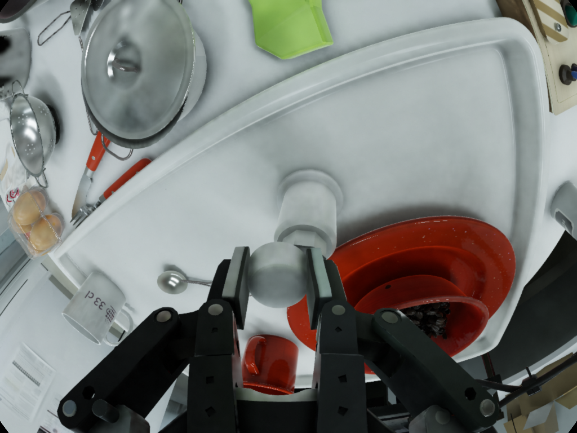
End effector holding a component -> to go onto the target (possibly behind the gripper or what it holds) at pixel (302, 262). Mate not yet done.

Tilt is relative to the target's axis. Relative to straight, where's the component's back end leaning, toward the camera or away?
It's leaning toward the camera.
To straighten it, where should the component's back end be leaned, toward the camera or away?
It should be leaned away from the camera.
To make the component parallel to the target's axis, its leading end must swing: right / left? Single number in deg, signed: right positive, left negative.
8
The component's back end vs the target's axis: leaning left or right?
Right
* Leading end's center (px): (278, 268)
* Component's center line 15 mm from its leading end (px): (278, 286)
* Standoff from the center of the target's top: 6.2 mm
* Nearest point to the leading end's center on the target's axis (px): (301, 271)
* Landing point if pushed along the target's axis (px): (280, 260)
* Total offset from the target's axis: 11.9 mm
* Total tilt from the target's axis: 16 degrees
